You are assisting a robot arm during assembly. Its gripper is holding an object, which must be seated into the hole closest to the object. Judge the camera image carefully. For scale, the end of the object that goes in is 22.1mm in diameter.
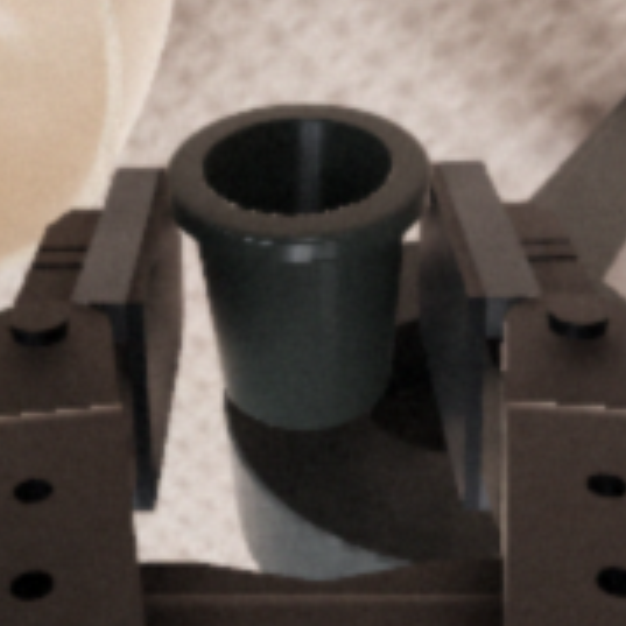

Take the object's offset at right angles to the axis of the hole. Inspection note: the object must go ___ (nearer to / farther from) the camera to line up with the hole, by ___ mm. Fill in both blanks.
Farther from, 5.1 mm
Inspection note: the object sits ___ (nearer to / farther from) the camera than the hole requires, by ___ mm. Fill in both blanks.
Nearer to, 5.1 mm
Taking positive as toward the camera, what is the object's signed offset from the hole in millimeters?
+5.1 mm
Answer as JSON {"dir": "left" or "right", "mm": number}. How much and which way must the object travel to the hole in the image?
{"dir": "right", "mm": 17.8}
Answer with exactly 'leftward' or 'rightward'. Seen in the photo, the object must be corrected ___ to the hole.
rightward
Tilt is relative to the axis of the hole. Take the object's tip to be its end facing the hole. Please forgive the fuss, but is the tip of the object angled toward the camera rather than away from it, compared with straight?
Yes
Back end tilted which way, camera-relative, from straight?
Away from the camera.
